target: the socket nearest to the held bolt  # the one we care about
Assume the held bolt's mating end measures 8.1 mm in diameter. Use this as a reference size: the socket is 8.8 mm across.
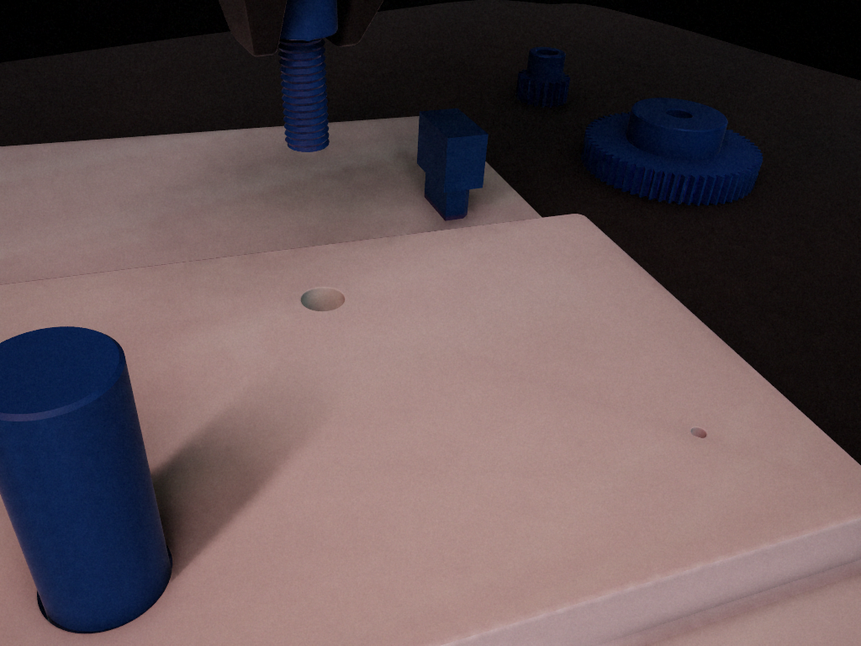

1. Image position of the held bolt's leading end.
(307, 143)

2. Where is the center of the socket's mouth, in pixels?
(322, 298)

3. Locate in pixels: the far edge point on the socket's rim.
(322, 287)

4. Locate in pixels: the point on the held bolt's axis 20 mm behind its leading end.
(300, 32)

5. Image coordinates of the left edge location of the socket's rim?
(301, 299)

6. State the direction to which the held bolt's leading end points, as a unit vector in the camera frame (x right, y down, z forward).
[-0.04, 0.81, 0.58]

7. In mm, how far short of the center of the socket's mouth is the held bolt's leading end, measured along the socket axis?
34 mm

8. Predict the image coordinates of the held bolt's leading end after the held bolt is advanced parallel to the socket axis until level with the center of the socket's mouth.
(313, 294)

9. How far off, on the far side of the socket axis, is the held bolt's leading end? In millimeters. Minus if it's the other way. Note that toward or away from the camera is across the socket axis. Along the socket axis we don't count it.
2

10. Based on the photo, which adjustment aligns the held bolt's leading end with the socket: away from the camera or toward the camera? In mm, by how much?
toward, 2 mm

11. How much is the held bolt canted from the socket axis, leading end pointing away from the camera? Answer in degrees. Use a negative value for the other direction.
0

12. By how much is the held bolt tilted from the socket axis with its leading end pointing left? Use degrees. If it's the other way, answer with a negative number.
-1

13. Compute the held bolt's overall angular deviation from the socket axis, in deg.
1°
